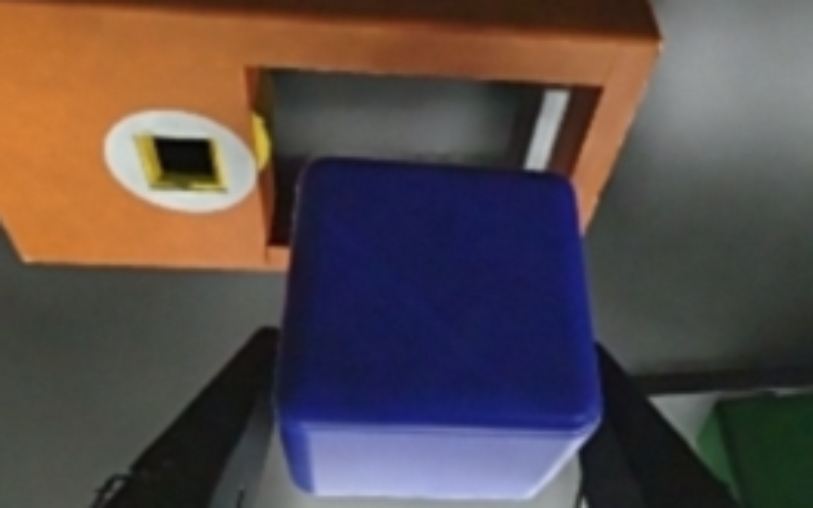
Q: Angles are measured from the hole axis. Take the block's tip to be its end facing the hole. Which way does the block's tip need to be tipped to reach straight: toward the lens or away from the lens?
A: Away from the lens, by 5°.

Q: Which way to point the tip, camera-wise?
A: Away from the camera.

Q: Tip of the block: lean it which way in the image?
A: Left

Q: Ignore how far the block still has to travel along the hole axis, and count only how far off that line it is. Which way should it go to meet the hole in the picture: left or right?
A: Left

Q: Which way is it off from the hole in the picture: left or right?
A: Right

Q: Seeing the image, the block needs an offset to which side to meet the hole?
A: The left
